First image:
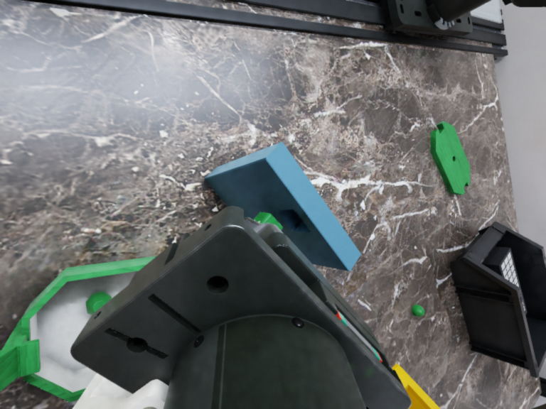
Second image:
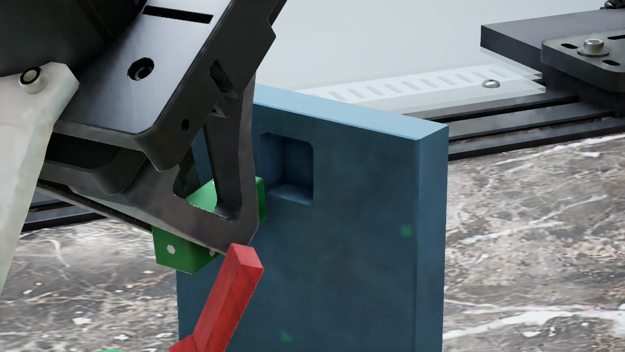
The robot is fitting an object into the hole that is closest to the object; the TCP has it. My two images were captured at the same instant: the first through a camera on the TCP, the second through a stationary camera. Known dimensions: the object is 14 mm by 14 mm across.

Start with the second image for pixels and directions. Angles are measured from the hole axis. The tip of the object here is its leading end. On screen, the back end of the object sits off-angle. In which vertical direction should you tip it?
Up
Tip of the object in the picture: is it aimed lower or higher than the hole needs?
higher
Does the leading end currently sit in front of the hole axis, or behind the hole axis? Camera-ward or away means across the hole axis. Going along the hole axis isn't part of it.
Behind
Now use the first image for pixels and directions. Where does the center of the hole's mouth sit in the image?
(293, 221)
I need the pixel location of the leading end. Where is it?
(272, 219)
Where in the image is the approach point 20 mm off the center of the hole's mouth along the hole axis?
(274, 243)
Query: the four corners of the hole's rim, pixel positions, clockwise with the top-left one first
(276, 210), (294, 209), (311, 232), (292, 231)
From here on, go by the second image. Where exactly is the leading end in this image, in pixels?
(247, 193)
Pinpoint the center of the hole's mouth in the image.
(286, 168)
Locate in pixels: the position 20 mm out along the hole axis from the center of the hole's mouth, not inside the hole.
(242, 188)
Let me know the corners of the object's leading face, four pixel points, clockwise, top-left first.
(226, 167), (265, 176), (269, 219), (230, 209)
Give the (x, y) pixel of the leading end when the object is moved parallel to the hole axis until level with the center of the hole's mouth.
(263, 186)
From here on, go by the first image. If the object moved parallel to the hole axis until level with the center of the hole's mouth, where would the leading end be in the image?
(278, 211)
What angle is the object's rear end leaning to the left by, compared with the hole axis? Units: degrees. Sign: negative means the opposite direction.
0
